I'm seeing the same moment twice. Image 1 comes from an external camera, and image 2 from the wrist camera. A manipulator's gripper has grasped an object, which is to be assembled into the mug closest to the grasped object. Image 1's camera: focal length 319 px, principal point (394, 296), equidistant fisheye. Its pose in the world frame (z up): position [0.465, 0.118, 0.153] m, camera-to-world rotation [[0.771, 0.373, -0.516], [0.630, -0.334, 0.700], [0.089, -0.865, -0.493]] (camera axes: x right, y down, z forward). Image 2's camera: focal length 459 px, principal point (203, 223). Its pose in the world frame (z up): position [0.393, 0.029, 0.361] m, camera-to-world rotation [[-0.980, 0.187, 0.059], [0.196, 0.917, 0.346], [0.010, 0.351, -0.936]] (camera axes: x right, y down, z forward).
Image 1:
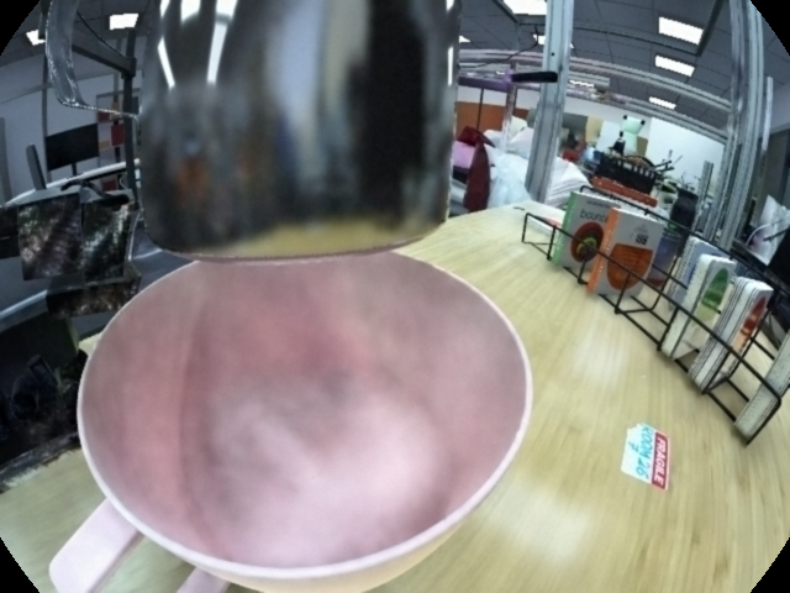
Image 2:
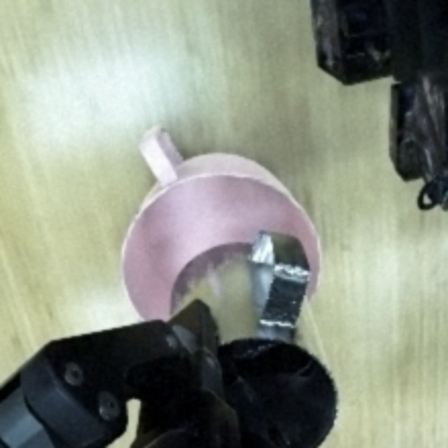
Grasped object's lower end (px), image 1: (296, 206)
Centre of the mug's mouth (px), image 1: (293, 323)
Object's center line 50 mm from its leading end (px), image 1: (305, 12)
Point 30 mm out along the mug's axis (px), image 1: (286, 213)
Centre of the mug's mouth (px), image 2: (221, 270)
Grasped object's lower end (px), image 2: (237, 302)
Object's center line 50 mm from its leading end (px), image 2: (245, 356)
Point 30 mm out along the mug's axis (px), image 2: (223, 294)
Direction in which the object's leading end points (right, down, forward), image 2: [-0.01, -0.34, 0.94]
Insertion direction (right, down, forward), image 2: [-0.01, -0.35, 0.94]
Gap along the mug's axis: 29.2 mm
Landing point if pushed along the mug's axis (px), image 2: (233, 278)
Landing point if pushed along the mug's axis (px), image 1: (300, 304)

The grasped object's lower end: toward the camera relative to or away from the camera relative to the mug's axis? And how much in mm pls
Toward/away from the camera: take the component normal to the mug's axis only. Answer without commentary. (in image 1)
Away, 9.4 mm

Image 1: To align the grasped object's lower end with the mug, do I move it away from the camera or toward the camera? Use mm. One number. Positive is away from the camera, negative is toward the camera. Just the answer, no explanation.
-9.4

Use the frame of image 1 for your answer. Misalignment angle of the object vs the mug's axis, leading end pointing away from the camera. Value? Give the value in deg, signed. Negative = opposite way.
0
